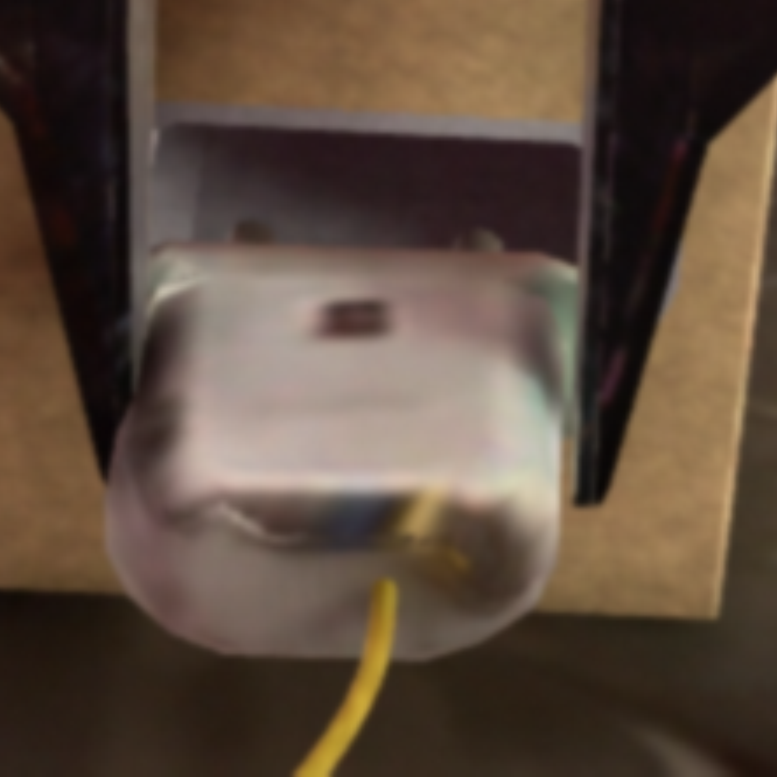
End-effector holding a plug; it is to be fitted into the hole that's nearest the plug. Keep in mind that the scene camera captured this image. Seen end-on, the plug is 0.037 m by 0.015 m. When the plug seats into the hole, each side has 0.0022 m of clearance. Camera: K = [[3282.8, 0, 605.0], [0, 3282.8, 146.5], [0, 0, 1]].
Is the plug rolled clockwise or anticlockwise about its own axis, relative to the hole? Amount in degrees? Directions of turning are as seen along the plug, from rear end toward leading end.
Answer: anticlockwise, 1 degree
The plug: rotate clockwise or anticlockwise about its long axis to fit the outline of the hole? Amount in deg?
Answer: clockwise, 1 degree
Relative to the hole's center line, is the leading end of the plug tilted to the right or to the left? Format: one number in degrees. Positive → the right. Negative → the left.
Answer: +1
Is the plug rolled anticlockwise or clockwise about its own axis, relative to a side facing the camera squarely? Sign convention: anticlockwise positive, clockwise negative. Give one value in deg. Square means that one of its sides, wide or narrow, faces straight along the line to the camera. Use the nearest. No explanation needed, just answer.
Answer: +5
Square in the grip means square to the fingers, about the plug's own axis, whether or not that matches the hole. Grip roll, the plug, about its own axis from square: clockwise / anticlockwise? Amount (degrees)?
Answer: 0 degrees
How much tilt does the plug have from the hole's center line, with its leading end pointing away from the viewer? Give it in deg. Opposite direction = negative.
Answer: +9
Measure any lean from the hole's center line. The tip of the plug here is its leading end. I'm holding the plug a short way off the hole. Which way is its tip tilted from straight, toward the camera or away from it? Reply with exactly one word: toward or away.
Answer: away
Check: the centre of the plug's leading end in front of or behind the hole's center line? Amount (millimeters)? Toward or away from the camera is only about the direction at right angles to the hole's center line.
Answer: in front, 0.5 mm
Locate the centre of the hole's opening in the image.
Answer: [370, 235]
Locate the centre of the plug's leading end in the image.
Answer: [366, 238]
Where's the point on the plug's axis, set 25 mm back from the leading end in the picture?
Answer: [348, 390]
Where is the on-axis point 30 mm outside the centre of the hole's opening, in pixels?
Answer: [353, 474]
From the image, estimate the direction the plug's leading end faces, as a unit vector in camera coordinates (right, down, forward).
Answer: [-0.02, -0.41, 0.91]
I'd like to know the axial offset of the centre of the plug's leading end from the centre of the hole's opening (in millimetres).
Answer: 1.2 mm
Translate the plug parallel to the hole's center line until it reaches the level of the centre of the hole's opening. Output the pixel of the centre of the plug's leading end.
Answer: [366, 229]
